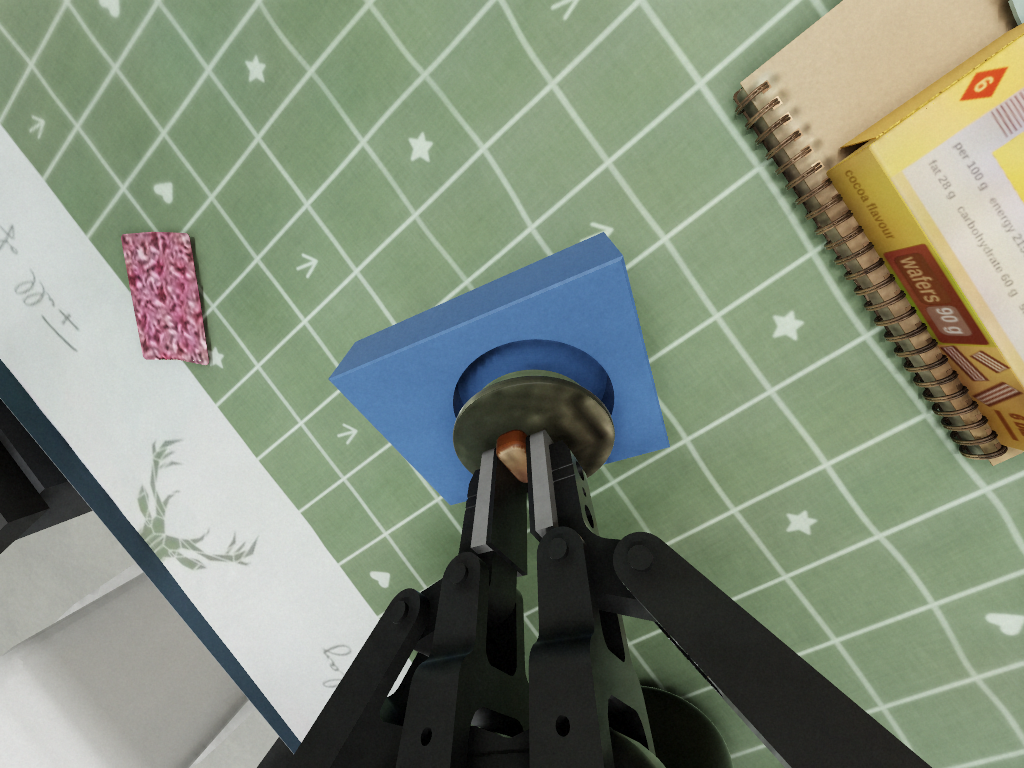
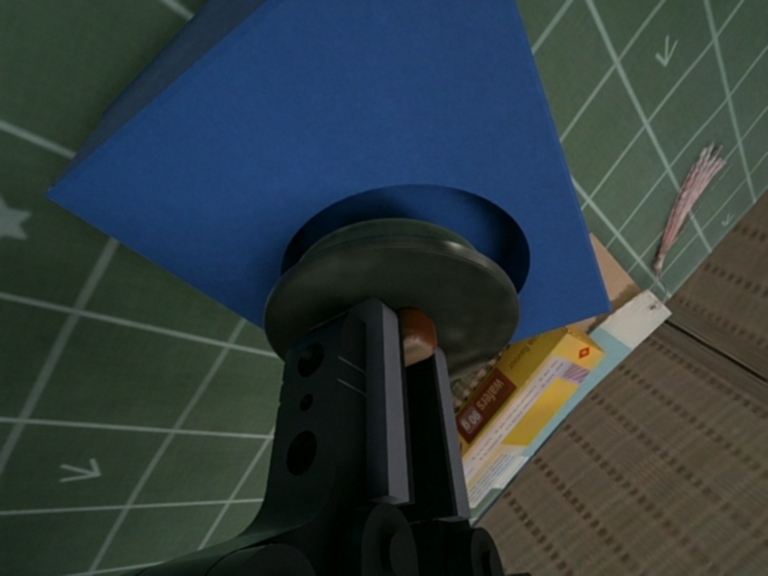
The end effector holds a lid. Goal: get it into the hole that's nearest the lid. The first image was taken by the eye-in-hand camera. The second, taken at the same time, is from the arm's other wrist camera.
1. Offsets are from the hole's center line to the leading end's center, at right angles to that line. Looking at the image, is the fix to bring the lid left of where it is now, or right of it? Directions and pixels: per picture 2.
The fix is to bring it right.

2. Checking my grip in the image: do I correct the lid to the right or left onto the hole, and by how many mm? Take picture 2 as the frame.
Right, 4 mm
